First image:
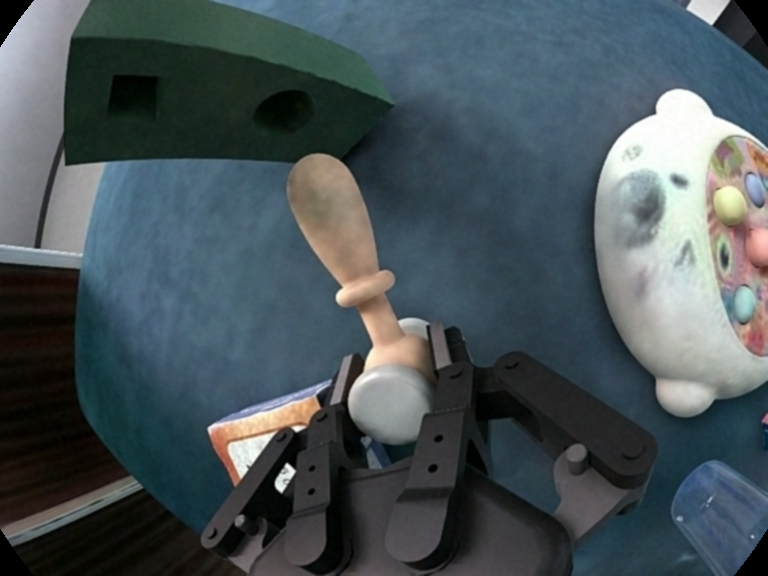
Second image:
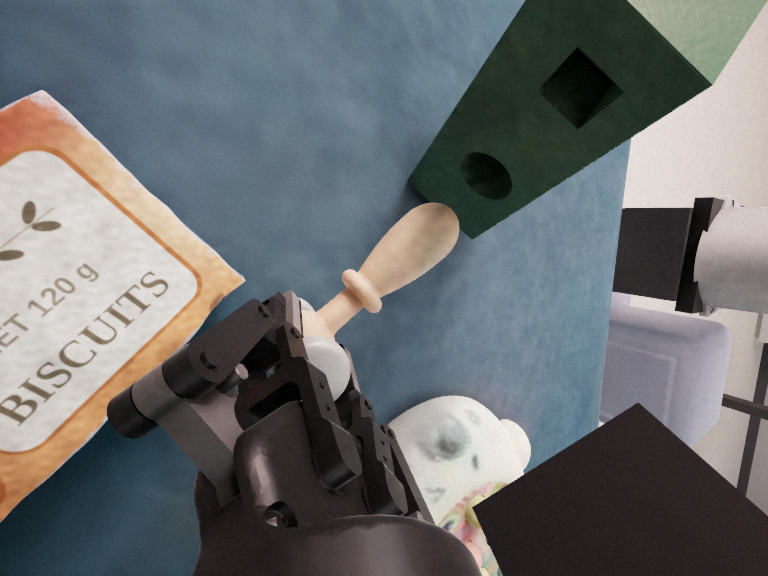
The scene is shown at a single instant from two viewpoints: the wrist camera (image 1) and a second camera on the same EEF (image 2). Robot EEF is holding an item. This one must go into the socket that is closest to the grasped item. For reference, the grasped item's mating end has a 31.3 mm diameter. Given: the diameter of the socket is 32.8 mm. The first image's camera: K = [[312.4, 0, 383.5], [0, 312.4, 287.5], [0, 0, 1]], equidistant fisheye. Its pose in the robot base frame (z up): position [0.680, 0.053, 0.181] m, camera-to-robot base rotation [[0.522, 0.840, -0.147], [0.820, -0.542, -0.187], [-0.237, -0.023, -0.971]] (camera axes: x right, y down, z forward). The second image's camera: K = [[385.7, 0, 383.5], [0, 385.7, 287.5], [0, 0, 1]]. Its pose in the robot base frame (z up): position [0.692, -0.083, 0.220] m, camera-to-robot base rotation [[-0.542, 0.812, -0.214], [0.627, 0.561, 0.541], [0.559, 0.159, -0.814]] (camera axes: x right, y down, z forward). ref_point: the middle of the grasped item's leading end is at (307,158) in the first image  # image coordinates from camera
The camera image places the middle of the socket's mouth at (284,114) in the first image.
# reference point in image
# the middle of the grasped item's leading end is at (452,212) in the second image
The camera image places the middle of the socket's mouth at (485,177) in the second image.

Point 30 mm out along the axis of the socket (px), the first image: (301,158)
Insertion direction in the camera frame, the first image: [-0.41, -0.90, 0.12]
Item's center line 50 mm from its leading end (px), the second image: (384,271)
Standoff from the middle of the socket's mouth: 28 mm
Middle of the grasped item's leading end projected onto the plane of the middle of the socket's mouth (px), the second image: (480,179)
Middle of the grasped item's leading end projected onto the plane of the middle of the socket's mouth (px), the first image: (290,118)
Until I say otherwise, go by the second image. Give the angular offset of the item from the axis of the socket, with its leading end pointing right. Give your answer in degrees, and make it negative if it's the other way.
9
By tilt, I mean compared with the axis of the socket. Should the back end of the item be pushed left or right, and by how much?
Right, 9°
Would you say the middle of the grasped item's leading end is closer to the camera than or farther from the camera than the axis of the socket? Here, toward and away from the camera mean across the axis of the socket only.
Farther
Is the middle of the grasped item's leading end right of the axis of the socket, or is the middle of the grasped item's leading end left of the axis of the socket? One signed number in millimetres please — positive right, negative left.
-2
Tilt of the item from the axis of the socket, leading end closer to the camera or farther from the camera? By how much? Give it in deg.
Closer, 8 degrees
